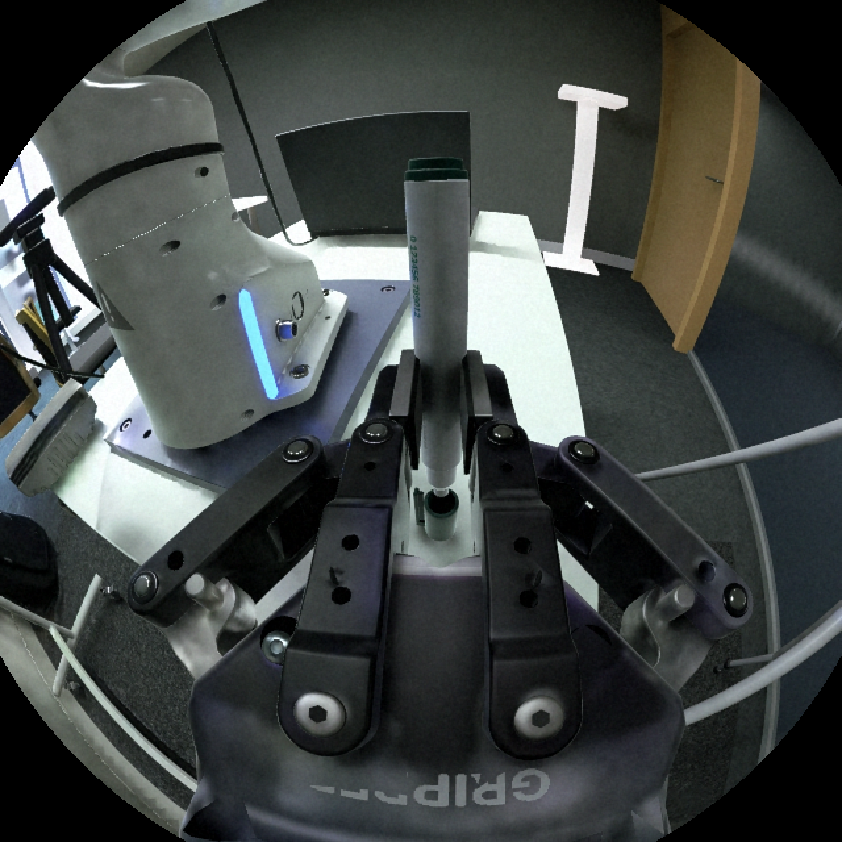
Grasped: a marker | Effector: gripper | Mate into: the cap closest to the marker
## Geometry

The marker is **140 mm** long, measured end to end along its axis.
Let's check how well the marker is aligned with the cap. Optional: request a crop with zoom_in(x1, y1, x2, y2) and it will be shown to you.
zoom_in(360, 410, 500, 550)
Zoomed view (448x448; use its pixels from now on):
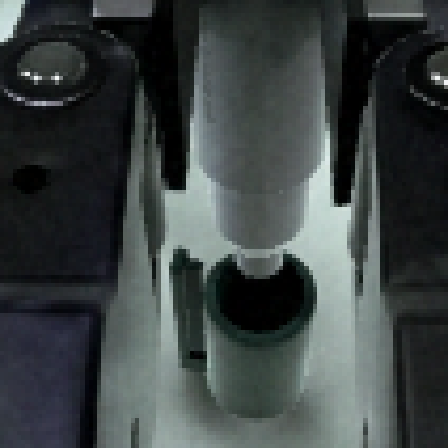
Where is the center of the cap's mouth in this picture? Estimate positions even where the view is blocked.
x=260, y=292
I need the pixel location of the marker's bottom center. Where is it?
x=259, y=274
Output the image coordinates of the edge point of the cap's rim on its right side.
x=305, y=292
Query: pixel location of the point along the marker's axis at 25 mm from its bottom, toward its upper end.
x=259, y=169
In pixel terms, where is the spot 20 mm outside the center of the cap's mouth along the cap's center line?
x=261, y=223
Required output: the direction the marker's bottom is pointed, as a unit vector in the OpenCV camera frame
[0.04, 0.74, 0.67]
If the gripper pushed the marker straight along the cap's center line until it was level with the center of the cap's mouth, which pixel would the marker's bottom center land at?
x=259, y=281
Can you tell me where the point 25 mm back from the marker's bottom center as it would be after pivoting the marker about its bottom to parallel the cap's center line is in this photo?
x=259, y=182
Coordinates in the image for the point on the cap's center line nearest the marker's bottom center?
x=260, y=286
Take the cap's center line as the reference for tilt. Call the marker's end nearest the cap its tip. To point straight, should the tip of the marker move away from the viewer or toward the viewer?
away
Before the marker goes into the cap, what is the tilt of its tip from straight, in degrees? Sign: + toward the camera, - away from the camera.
+5.4°
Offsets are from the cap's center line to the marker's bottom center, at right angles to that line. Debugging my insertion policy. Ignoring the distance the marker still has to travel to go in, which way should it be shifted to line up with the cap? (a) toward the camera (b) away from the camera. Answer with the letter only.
a
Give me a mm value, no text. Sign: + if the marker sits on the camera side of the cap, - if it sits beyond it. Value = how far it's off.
-2.0
